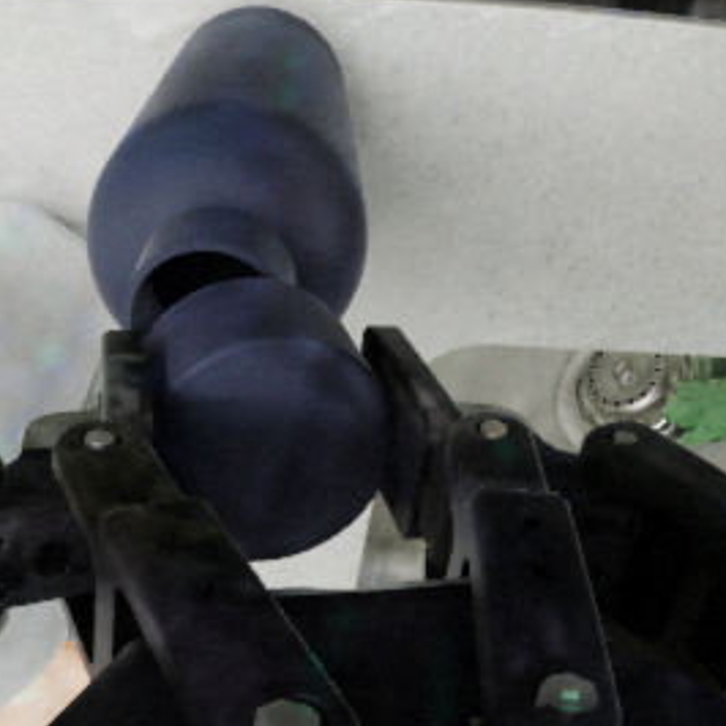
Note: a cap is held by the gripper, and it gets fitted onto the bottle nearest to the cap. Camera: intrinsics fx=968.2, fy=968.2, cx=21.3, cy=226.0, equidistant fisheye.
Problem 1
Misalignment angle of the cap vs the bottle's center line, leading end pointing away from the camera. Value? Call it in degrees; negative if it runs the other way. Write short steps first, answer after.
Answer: Leading end at [243, 383]
20 mm back along its center line: [261, 436]
If it were straight, that would be at [234, 443]
The difference has a component of 10.3 px toward the camera
At about 5.02 px/mm, that's 10.3 / 5.02 = 2.1 mm
Its tail end leans asin(2.1 / 20) = 6° that way, so its leading end points away from the camera
Answer: +6
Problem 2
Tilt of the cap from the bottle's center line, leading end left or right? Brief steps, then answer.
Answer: Leading end at [243, 383]
20 mm back along its center line: [261, 436]
If it were straight, that would be at [234, 443]
The difference has a component of 25.3 px right
At about 5.96 px/mm, that's 25.3 / 5.96 = 4.2 mm
Its tail end leans asin(4.2 / 20) = 12° that way, so its leading end points left
Answer: Left
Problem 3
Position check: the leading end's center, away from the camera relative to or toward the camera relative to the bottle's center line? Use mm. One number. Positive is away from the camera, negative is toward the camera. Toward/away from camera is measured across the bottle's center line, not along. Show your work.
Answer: Leading end at [243, 383], bottle at [206, 322]
Gap along the axis ≈ 25.0 mm
Pushed straight on, it lands at [252, 323]
Its miss has a component of 7.6 px toward the camera
Scale that way ≈ 4.3 px/mm
Offset = 7.6 / 4.3 = 1.8 mm
Answer: -1.8
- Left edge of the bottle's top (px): [120, 306]
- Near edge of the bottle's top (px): [220, 242]
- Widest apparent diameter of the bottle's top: 173 px
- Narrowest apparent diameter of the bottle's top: 154 px
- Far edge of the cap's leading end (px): [224, 481]
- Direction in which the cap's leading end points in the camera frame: [0.06, -0.29, 0.96]
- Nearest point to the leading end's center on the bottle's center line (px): [192, 382]
